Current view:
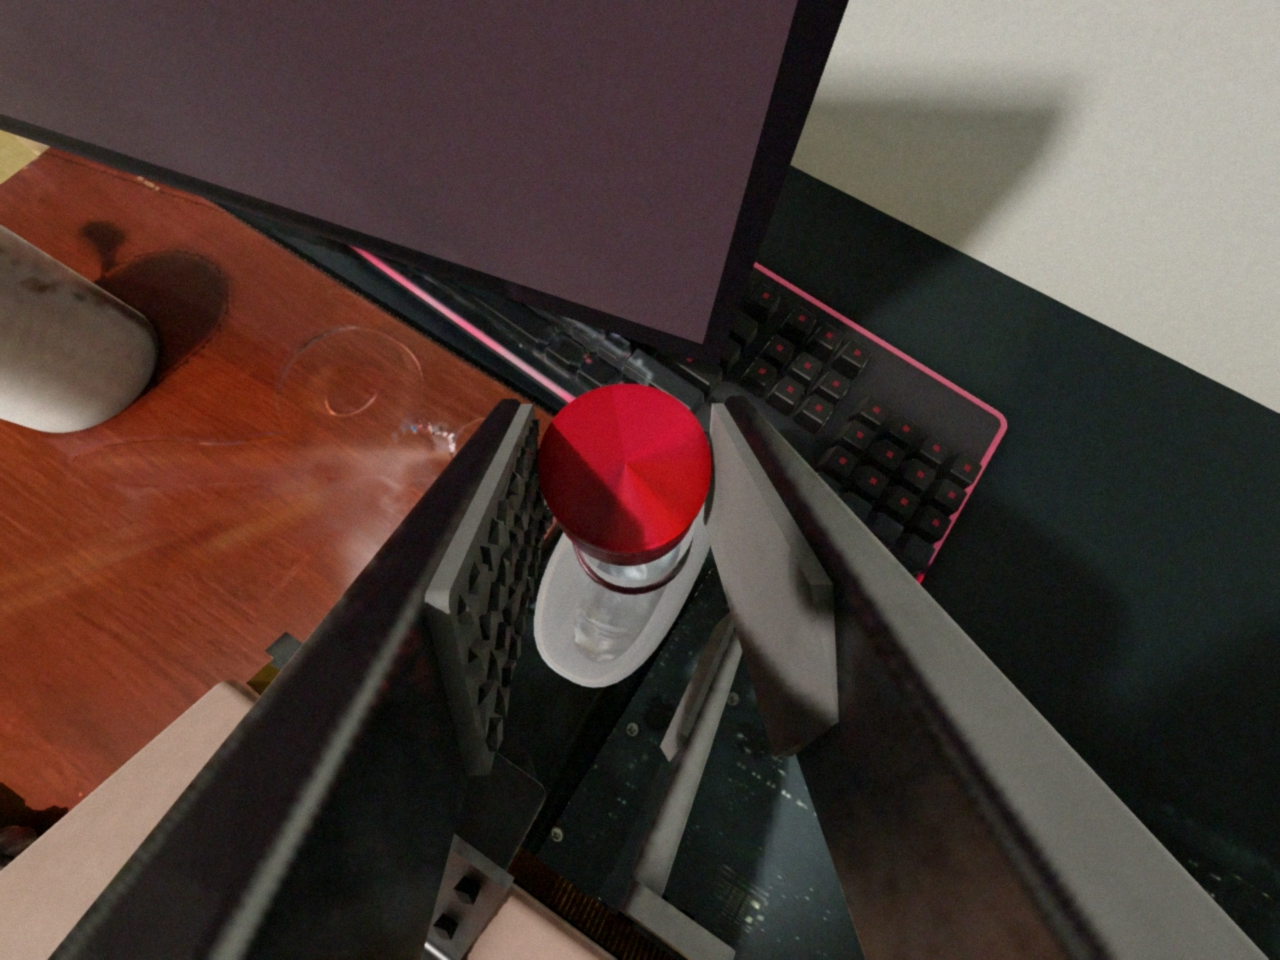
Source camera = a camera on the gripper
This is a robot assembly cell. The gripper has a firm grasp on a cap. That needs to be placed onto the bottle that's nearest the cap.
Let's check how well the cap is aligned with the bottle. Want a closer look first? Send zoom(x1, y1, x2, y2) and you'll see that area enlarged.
zoom(470, 370, 770, 670)
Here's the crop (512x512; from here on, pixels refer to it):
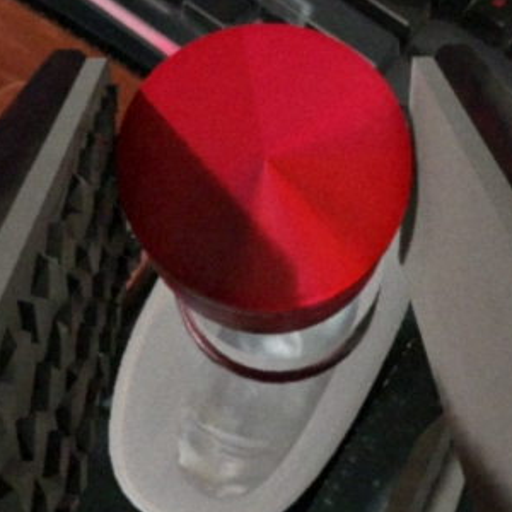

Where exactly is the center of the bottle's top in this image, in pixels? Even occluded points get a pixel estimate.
[279, 252]

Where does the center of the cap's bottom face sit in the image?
[266, 204]

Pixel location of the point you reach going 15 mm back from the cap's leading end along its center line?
[265, 166]

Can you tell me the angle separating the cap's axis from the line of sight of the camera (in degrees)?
15°

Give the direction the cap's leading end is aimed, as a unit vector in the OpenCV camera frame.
[-0.03, 0.27, 0.96]

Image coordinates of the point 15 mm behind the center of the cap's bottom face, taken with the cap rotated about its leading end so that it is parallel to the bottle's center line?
[266, 166]

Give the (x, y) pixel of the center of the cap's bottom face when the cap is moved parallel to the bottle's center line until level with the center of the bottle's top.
[266, 210]

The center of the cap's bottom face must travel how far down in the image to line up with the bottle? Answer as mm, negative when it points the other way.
5

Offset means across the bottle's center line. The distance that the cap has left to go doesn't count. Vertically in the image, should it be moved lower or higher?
Lower
